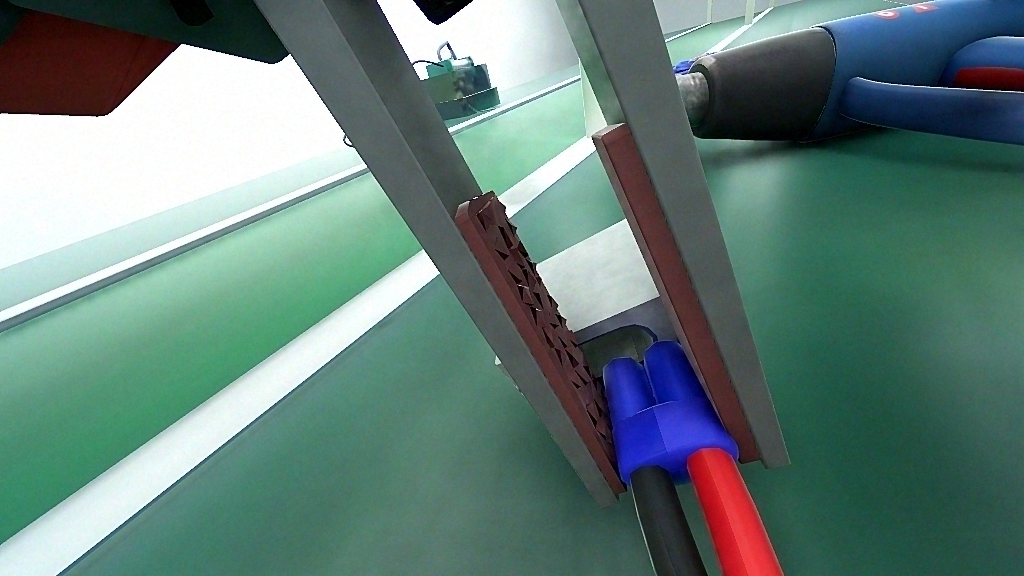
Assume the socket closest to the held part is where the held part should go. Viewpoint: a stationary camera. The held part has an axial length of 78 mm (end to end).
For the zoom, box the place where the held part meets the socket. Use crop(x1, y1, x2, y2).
crop(440, 186, 830, 576)
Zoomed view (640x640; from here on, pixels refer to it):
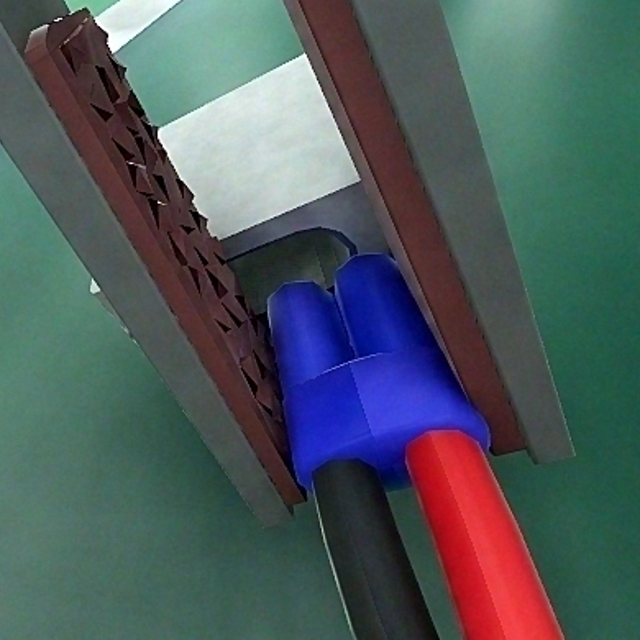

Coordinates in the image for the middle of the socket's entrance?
(275, 277)

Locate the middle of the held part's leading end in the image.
(332, 289)

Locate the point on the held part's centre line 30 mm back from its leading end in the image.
(411, 526)

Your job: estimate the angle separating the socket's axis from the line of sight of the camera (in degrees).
43.8 degrees

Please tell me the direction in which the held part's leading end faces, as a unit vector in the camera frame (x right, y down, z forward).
[0.08, -0.50, 0.86]

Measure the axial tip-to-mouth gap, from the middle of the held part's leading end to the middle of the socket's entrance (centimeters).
0.13 cm

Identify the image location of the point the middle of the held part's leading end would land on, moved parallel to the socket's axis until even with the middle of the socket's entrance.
(330, 282)

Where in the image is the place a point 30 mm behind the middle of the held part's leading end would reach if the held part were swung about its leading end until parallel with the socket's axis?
(408, 536)

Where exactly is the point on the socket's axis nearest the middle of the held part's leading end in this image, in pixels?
(277, 284)

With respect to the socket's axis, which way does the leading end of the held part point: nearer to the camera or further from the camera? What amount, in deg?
further, 3.0 degrees

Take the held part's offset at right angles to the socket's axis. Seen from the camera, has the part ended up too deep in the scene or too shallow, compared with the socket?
Too deep

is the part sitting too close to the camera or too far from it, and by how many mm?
too far from the camera, 2.8 mm

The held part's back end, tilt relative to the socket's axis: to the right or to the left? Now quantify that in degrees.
right, 0.8 degrees
